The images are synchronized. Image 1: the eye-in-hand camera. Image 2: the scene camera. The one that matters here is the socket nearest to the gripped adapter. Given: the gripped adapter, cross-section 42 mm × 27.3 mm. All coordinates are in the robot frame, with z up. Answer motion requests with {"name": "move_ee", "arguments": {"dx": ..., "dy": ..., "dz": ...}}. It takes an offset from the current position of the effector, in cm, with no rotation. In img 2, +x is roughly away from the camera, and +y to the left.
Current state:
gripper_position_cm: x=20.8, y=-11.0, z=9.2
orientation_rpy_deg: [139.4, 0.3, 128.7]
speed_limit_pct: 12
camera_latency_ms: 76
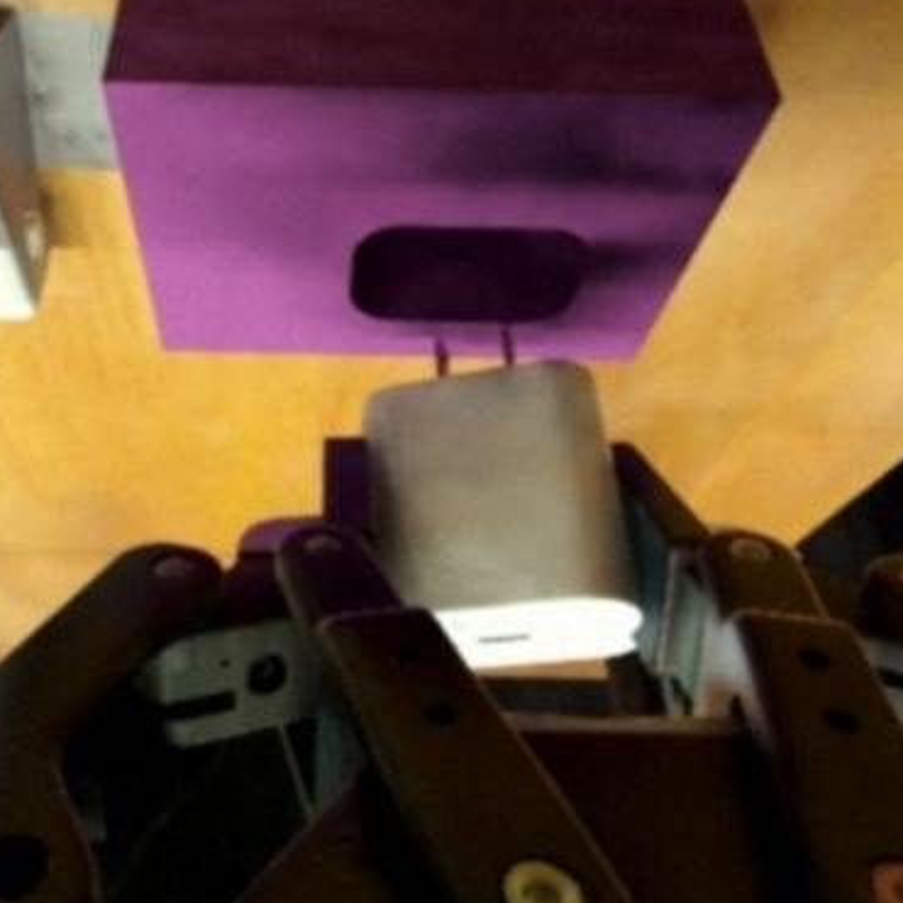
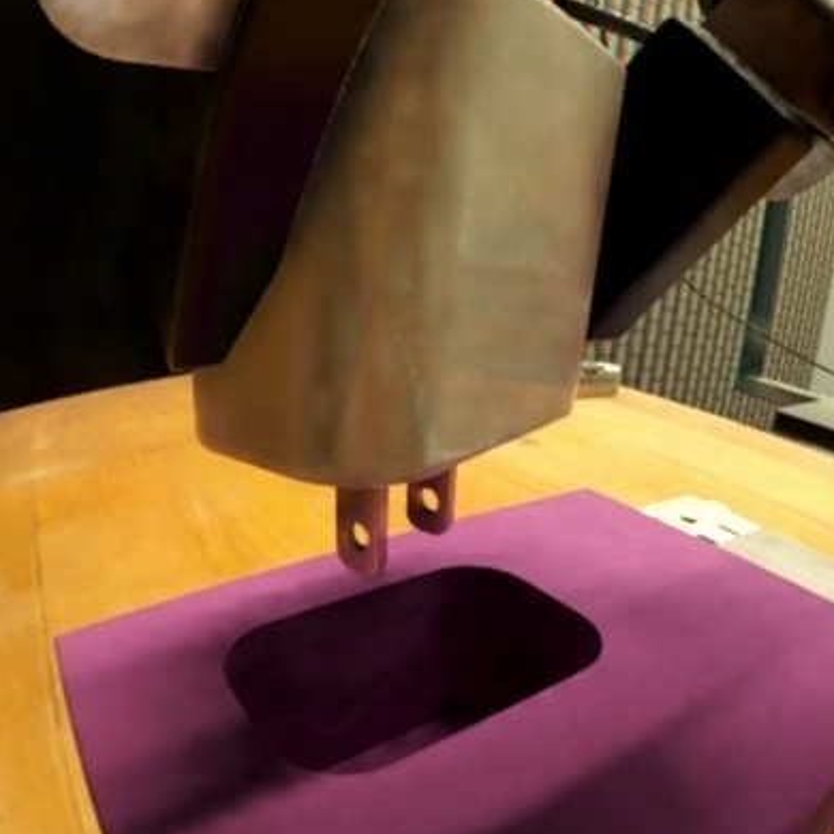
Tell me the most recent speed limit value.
12%
